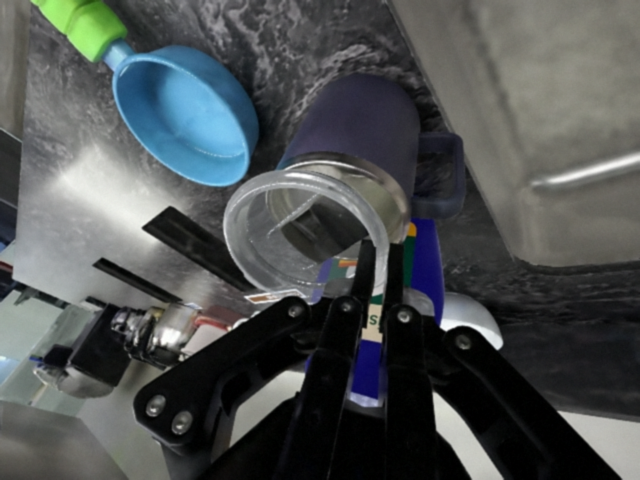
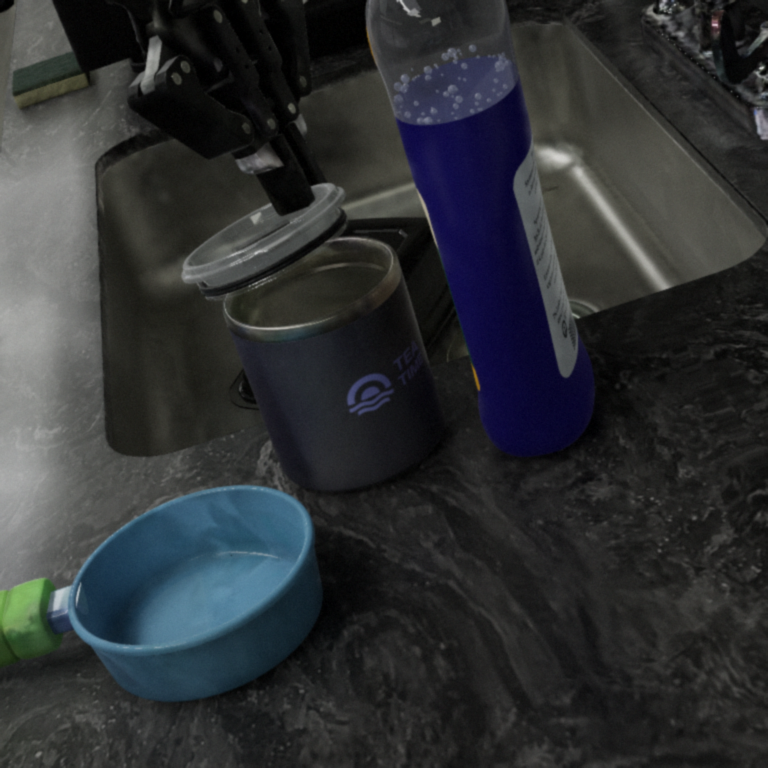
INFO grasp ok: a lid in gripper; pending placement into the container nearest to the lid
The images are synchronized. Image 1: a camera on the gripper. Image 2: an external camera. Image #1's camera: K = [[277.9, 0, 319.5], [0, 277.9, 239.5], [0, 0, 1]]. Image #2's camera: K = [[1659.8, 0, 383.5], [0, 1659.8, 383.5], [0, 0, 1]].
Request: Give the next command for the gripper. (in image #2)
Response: Swing the lid's back end 10 degrees right and 13 degrees to the near side, pivoting on its leading end. Move the lid 11 mm right and 3 mm to the far side. Then guide it straight in.
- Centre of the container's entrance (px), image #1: (333, 220)
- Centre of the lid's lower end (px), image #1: (309, 233)
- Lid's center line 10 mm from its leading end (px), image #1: (304, 244)
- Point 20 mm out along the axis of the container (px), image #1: (324, 246)
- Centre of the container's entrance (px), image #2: (308, 280)
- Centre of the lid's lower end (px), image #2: (277, 259)
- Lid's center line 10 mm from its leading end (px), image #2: (267, 241)
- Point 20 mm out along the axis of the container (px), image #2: (296, 245)
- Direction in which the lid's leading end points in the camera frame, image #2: [0.46, 0.84, 0.29]
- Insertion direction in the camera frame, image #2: [0.27, 0.83, 0.49]
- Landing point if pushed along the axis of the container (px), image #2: (287, 290)
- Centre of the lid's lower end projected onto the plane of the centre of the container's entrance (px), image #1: (317, 210)

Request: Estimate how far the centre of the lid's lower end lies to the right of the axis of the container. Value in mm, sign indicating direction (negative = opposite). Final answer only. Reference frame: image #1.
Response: -11

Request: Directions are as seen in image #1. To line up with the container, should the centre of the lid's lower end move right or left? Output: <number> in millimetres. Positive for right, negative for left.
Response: 11
